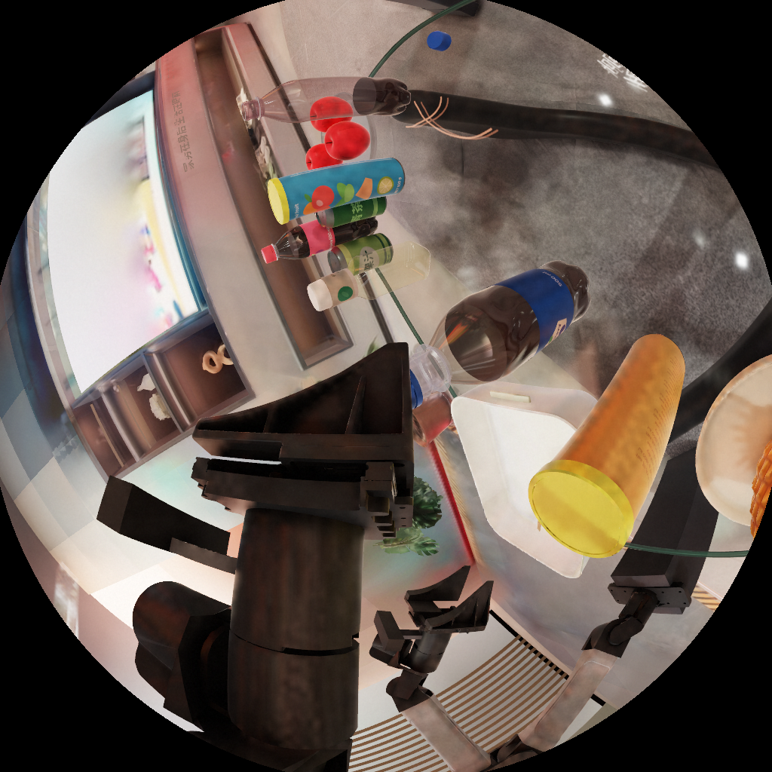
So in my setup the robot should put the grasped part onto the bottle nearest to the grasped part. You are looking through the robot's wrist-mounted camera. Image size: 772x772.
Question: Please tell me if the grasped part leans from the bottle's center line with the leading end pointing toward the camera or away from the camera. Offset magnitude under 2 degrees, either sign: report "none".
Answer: none
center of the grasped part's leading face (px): [406, 383]
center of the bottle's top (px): [409, 381]
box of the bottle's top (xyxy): [397, 362, 422, 400]
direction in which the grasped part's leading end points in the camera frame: [0.83, -0.46, 0.31]
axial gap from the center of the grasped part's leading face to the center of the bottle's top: 2 mm
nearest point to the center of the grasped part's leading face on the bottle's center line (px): [406, 383]
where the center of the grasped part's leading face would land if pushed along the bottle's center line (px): [409, 381]
